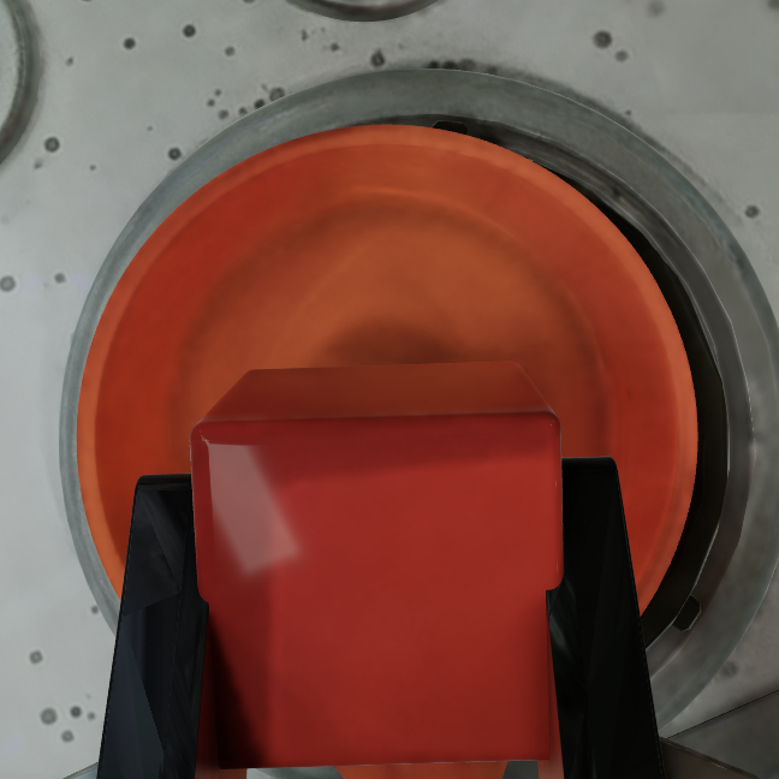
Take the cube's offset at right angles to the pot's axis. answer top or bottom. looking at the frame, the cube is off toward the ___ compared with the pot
bottom
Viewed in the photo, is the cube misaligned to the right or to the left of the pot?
Right
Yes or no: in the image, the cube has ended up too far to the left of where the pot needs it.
No
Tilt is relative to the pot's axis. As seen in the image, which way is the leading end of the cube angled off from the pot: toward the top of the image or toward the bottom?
top
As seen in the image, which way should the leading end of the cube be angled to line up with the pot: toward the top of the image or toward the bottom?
bottom
